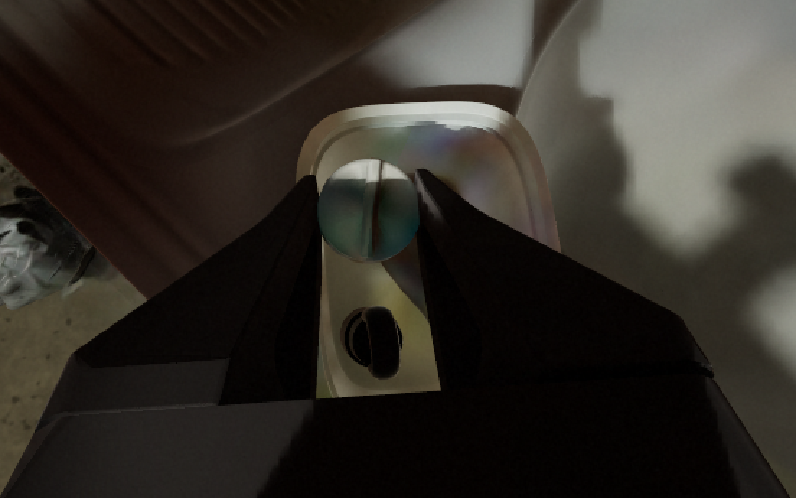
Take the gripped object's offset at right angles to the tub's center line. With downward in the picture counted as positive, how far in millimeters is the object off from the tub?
-10.8 mm

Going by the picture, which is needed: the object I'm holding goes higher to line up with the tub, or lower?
lower

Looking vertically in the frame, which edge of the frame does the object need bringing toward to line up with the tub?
The bottom edge

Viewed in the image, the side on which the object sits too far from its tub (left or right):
Left

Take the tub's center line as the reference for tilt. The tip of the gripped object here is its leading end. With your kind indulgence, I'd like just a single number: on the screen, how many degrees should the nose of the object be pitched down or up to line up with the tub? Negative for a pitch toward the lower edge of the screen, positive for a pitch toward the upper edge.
-5°

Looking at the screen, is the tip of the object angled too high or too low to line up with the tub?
Too high

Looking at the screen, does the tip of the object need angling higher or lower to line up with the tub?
Lower
